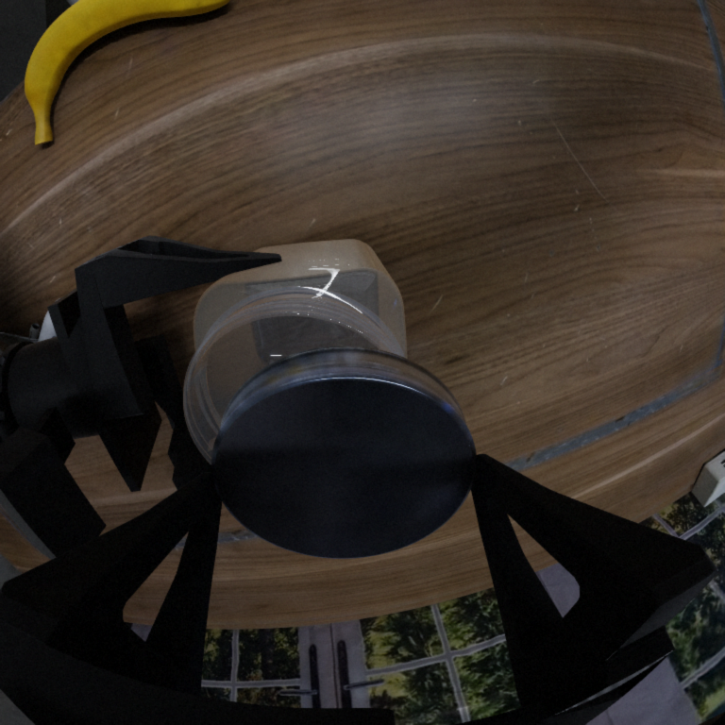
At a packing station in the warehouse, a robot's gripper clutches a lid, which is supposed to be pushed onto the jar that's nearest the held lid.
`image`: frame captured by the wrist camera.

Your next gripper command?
Shift the lid 16.5 mm to the left and 11.7 mm nearer to the camera. Then slide it straight on.
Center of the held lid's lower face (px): [343, 459]
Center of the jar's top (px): [295, 425]
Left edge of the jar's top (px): [183, 417]
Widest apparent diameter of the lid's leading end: 246 px
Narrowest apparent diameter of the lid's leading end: 184 px
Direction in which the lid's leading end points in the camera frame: [-0.06, -0.47, 0.88]
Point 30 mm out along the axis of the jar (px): [287, 492]
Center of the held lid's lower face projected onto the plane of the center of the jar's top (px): [343, 453]
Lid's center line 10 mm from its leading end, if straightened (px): [344, 479]
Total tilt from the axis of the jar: 1°
